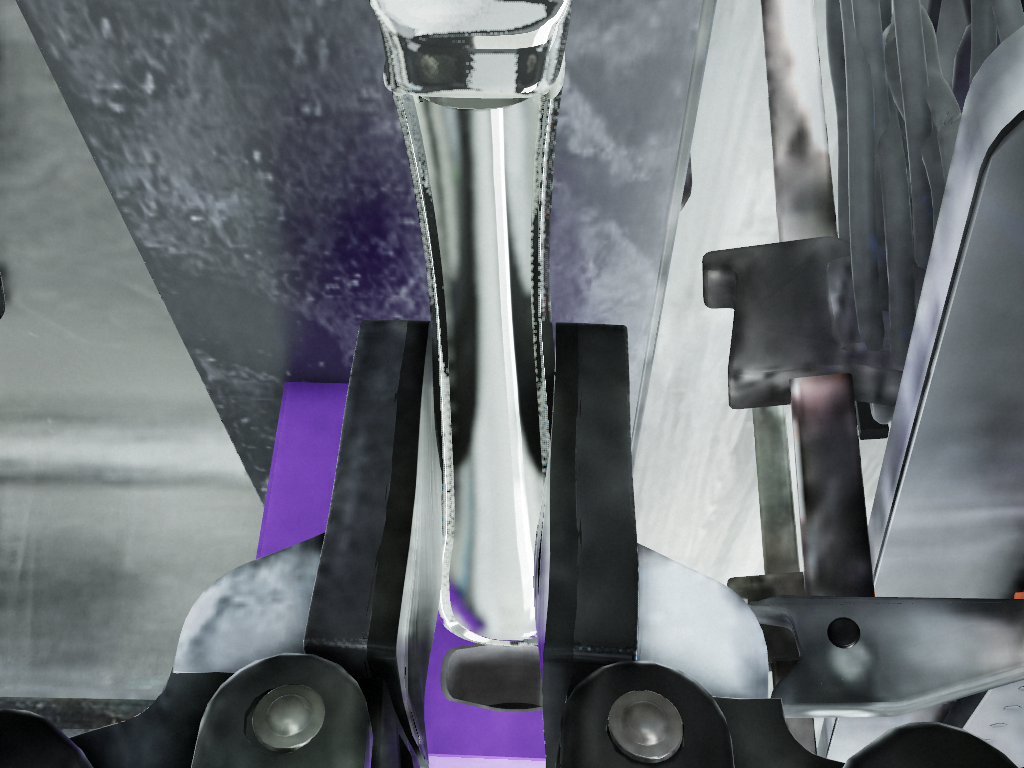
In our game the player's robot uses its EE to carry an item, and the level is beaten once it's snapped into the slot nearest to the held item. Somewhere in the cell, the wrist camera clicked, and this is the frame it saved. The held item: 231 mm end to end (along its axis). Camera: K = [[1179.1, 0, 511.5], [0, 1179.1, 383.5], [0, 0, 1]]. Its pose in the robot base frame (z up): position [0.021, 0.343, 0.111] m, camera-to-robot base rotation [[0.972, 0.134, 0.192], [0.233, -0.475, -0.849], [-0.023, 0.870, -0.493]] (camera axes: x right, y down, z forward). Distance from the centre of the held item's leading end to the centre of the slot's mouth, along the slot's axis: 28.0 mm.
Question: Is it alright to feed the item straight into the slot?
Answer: Yes. It's lined up and straight, so slide it straight in.

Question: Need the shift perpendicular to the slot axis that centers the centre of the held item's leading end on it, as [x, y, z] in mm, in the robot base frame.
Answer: [-0.1, 0.0, -0.1]

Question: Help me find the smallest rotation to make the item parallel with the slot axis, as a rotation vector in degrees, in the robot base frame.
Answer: [1, 0, 1]

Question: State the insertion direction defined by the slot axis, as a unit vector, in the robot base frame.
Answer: [0.26, -0.97, 0.00]
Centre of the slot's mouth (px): (512, 675)
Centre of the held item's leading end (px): (508, 623)
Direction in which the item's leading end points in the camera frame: [0.01, 0.52, 0.86]
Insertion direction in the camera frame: [0.03, 0.49, 0.87]
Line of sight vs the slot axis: 15.7 degrees
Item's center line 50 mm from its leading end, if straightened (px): (495, 477)
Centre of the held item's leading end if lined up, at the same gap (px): (507, 622)
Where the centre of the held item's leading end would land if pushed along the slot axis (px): (513, 676)
